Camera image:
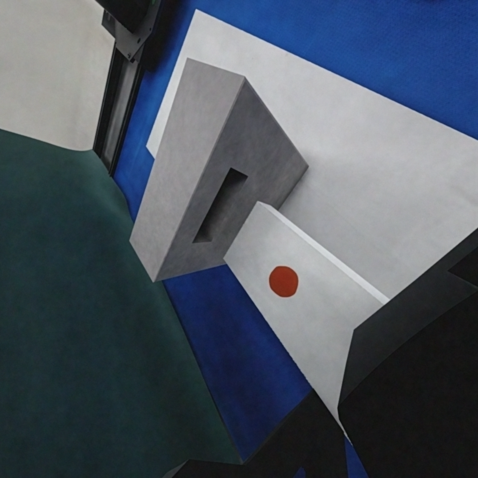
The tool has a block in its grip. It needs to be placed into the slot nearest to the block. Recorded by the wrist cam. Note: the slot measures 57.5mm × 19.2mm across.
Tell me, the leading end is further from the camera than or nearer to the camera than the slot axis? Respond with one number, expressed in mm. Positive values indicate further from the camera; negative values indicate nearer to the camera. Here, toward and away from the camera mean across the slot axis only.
25.6
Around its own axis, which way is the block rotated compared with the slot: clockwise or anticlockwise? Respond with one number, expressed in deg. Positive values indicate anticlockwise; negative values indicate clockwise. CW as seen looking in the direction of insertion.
2
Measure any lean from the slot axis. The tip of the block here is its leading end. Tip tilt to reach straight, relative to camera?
10° toward the camera.
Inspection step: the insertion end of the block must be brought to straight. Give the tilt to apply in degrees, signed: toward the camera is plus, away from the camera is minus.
10°
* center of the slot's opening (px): (219, 210)
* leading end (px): (245, 232)
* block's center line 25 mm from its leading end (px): (265, 254)
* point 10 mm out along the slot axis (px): (228, 219)
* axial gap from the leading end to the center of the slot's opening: 14.5 mm
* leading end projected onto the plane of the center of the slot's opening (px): (234, 222)
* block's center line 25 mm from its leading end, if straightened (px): (268, 254)
